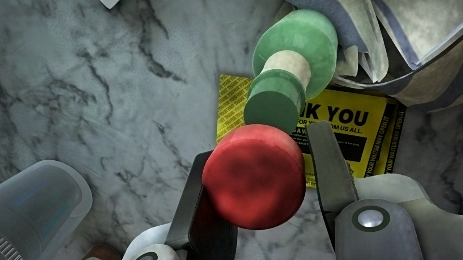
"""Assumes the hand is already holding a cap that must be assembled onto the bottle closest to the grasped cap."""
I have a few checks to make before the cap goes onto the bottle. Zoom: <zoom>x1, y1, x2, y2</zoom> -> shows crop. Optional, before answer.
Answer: <zoom>160, 70, 340, 250</zoom>
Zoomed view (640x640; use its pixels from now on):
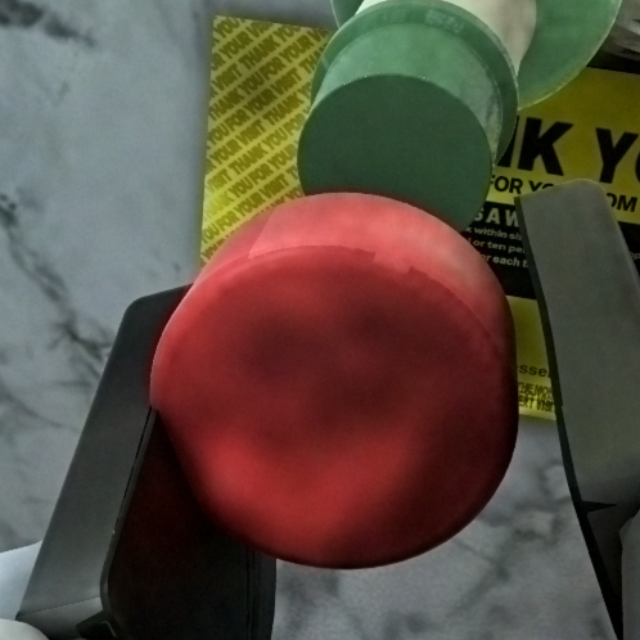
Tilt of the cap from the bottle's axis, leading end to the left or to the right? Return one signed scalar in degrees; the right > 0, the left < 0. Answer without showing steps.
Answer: 0
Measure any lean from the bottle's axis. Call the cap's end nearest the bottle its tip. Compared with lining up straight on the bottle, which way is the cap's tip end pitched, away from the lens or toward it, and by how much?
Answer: Away from the lens, 8°
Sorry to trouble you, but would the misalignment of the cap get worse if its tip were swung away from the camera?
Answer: Yes
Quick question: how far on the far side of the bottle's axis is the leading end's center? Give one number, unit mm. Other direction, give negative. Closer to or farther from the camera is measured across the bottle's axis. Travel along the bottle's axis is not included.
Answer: 0
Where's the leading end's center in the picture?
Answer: (348, 344)
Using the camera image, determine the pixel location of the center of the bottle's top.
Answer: (392, 167)
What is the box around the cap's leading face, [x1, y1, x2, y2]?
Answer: [188, 192, 515, 486]
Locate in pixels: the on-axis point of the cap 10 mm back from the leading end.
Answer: (333, 400)
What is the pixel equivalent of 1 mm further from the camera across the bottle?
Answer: 8.6
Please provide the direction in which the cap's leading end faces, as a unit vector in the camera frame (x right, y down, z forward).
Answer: [0.18, -0.30, 0.94]
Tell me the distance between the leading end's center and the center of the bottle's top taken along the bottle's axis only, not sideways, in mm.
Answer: 36 mm
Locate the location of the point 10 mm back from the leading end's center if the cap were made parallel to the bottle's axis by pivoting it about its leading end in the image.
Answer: (328, 416)
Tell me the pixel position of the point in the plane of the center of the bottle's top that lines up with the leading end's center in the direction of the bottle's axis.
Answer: (395, 169)
